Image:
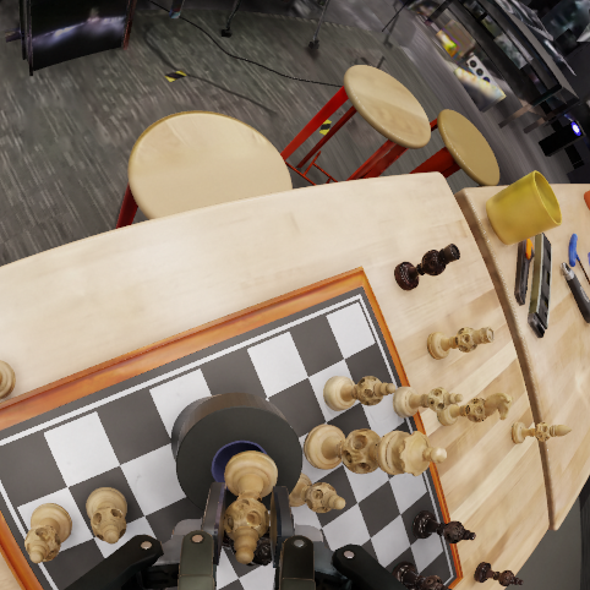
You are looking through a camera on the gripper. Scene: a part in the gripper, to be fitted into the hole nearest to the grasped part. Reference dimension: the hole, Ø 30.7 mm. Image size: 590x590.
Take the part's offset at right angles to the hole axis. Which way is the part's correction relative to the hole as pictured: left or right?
Left

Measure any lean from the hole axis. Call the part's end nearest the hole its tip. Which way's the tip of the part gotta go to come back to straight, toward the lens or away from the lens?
Away

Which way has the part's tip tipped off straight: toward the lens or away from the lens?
Toward the lens, by 4°.

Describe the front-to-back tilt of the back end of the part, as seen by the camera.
Leaning away from the camera

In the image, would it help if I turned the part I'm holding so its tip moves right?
No

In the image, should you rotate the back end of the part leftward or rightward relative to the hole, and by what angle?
Rightward, 11°

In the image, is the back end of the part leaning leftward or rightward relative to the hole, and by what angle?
Leftward, 11°
